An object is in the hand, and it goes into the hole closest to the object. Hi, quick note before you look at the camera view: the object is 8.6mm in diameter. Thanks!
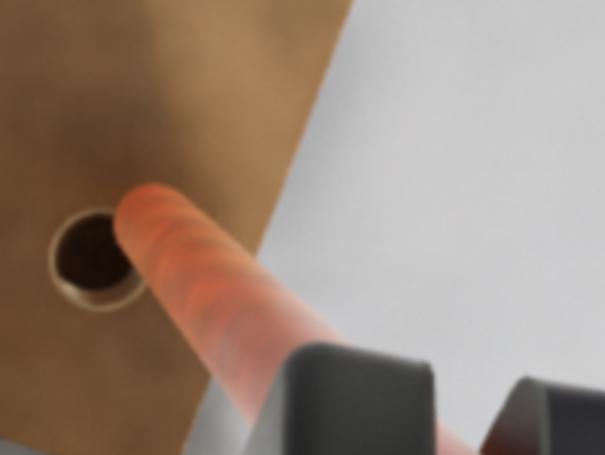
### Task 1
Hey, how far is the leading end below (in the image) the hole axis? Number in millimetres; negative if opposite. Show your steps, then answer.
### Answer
Leading end at (154, 224), hole at (101, 259)
Gap along the axis ≈ 8.8 mm
Pushed straight in, it lands at (146, 214)
Its miss has a component of 44.1 px toward the top of the picture
Scale that way ≈ 9.09 px/mm
Offset = 44.1 / 9.09 = 4.9 mm
Answer: -4.9
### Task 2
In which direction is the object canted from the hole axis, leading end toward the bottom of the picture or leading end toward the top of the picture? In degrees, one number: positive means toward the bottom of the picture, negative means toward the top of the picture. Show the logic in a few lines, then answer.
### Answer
Leading end at (154, 224)
50 mm back along its center line: (200, 275)
If it were straight, that would be at (206, 289)
The difference has a component of 14.0 px toward the top of the picture
At about 11.18 px/mm, that's 14.0 / 11.18 = 1.3 mm
Its rear end leans asin(1.3 / 50) = 1° that way, so its leading end points toward the bottom of the picture
Answer: +1
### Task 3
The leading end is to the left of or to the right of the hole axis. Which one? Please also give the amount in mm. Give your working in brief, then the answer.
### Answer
Leading end at (154, 224), hole at (101, 259)
Gap along the axis ≈ 8.8 mm
Pushed straight in, it lands at (146, 214)
Its miss has a component of 46.2 px to the right
Scale that way ≈ 9.15 px/mm
Offset = 46.2 / 9.15 = 5.0 mm
Answer: 5.0 mm right
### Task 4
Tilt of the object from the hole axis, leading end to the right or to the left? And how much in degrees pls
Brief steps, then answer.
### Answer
Leading end at (154, 224)
50 mm back along its center line: (200, 275)
If it were straight, that would be at (206, 289)
The difference has a component of 6.0 px to the left
At about 11.23 px/mm, that's 6.0 / 11.23 = 0.5 mm
Its rear end leans asin(0.5 / 50) = 1° that way, so its leading end points to the right
Answer: 1 degree right
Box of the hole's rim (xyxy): [54, 213, 147, 305]
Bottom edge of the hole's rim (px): (102, 305)
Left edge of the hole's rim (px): (54, 260)
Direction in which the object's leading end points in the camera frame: [-0.17, -0.17, 0.97]
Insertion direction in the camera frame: [-0.18, -0.19, 0.97]
